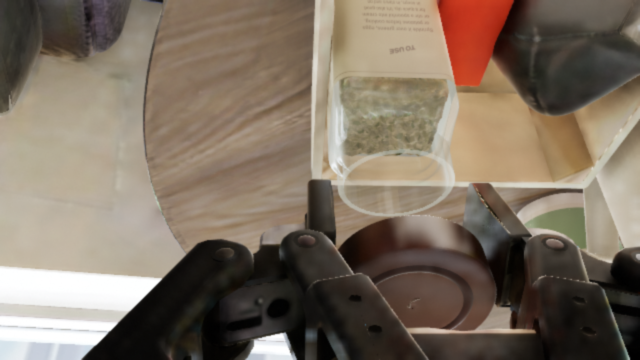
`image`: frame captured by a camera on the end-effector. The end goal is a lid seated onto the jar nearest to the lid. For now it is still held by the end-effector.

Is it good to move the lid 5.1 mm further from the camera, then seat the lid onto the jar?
Not yet. Tilt the lid's rear end 3 degrees to the left and 16 degrees further from the camera, pivoting on its leading end. Then make that move, and slide it straight on.
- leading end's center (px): (406, 271)
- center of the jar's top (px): (395, 185)
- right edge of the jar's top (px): (455, 179)
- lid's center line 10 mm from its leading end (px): (411, 298)
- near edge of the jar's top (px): (391, 149)
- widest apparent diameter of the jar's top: 117 px
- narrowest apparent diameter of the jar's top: 66 px
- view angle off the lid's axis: 49 degrees
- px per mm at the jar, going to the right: 3.1
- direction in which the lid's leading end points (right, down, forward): [-0.01, -0.62, 0.78]
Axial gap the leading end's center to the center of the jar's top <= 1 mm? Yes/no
no
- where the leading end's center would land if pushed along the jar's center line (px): (395, 176)
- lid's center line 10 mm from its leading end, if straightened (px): (410, 304)
